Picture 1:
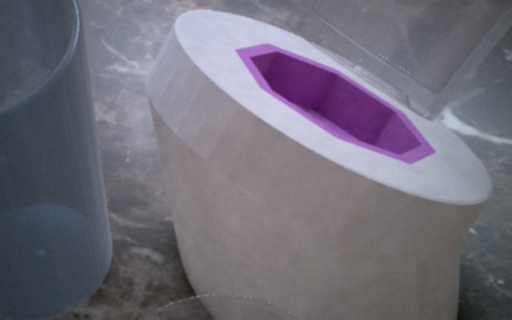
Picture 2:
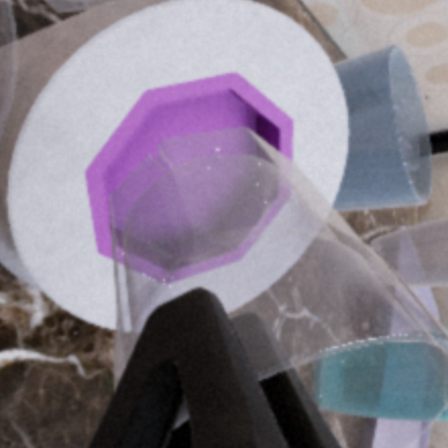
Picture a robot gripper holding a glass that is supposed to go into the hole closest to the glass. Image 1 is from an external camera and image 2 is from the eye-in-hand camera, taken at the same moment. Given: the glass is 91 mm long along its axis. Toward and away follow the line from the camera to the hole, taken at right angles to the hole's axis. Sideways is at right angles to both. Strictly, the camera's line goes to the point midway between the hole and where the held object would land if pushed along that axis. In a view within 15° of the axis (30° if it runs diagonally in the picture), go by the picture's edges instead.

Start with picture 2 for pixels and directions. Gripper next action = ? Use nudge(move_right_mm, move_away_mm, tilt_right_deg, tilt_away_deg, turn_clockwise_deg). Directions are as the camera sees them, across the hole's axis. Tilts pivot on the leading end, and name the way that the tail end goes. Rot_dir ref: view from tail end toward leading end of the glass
nudge(3.8, 0.3, 13, -1, 0)
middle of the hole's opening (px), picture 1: (336, 101)
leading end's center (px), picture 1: (357, 73)
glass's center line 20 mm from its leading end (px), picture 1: (388, 28)
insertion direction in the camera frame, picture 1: [-0.46, 0.83, 0.32]
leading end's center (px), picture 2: (205, 209)
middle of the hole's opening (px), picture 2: (198, 185)
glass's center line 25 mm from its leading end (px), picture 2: (226, 260)
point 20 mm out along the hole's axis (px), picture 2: (224, 212)
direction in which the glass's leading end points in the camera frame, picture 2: [-0.23, -0.48, 0.85]
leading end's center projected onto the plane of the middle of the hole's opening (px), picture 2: (189, 192)
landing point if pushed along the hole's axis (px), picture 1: (342, 101)
